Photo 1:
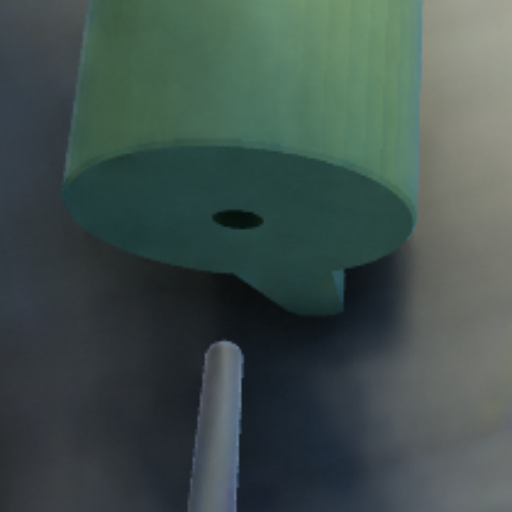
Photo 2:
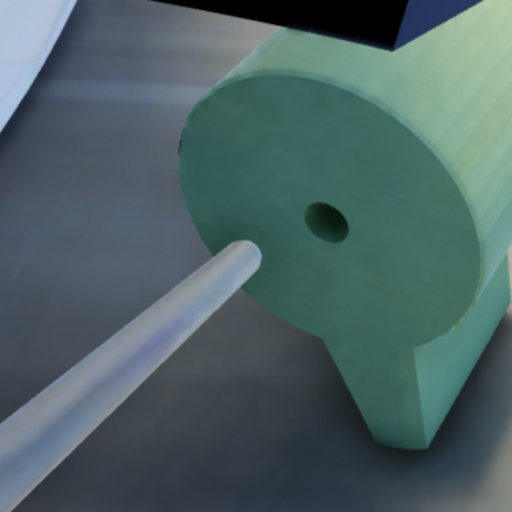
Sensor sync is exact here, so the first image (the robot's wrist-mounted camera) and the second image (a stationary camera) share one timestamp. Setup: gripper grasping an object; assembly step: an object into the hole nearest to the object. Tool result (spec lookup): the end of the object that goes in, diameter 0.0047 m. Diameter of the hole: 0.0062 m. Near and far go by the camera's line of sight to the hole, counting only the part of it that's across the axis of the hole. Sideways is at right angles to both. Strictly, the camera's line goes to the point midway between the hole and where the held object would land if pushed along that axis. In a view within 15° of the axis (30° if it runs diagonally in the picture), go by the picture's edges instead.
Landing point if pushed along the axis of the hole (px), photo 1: (238, 190)
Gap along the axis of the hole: 18 mm
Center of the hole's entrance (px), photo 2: (326, 222)
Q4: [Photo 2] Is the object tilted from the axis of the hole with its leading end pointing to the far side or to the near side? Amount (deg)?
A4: Far side, 9°
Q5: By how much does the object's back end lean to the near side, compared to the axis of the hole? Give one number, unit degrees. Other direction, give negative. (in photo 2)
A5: +9
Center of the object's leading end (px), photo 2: (250, 250)
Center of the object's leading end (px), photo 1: (225, 343)
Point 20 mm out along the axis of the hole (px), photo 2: (244, 321)
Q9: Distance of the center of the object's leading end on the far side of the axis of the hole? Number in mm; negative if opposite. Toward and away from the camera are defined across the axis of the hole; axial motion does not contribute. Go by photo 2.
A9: -8
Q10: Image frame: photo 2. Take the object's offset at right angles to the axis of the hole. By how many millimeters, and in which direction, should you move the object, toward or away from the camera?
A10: 8 mm away from the camera
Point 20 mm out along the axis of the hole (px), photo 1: (224, 380)
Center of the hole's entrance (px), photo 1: (237, 219)
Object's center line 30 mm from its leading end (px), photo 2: (81, 399)
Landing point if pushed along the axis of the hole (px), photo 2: (326, 164)
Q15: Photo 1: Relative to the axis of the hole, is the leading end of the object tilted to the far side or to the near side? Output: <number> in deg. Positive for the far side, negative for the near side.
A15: +10
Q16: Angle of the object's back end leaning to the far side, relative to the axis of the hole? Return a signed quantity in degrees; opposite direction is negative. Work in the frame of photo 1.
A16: -10
